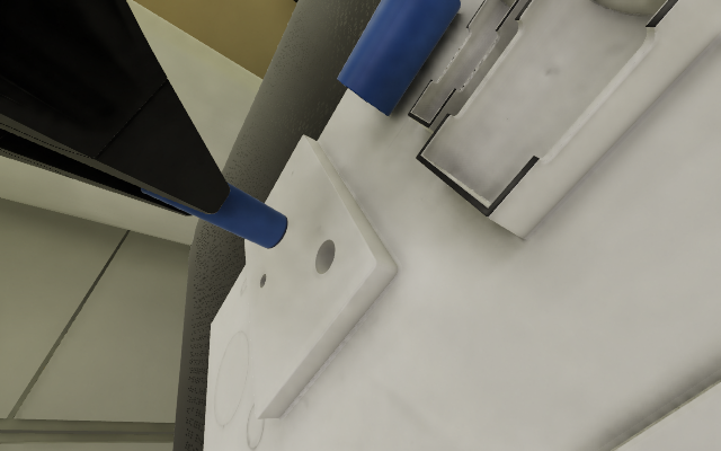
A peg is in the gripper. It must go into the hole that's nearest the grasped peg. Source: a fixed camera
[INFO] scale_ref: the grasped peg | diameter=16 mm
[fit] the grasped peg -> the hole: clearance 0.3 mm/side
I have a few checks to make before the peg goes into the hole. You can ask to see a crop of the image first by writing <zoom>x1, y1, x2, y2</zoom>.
<zoom>210, 170, 400, 360</zoom>
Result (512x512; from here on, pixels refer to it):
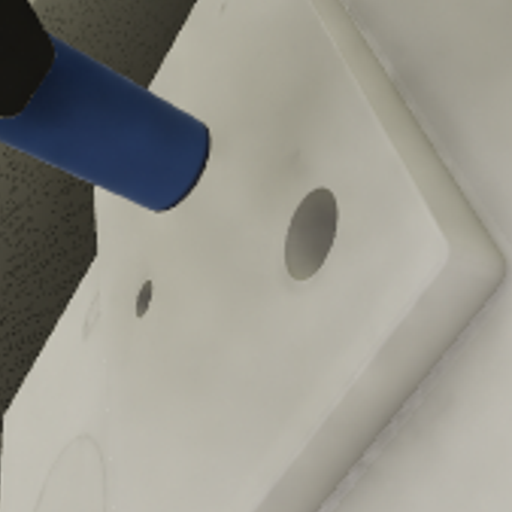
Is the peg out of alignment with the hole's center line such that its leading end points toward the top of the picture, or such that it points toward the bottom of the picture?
down
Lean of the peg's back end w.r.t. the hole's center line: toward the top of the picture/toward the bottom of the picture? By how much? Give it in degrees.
8° up
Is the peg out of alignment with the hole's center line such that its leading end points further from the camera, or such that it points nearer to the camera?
further
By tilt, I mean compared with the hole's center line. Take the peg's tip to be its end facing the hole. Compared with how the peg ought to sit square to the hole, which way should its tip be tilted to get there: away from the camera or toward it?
Toward it
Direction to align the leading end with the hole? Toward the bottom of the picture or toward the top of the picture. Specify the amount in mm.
4.1 mm down
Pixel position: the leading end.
[178, 166]
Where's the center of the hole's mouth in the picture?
[309, 233]
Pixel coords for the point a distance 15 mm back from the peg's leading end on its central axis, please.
[96, 124]
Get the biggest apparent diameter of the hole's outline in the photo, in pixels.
96
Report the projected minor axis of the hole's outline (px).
47
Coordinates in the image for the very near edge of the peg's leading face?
[204, 175]
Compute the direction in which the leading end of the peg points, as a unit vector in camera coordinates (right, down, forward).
[0.61, 0.42, 0.67]
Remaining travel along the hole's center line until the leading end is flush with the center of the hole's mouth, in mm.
27.2 mm
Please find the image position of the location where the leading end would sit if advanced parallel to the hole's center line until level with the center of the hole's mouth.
[320, 212]
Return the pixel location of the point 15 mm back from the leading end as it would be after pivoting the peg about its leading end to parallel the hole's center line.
[84, 136]
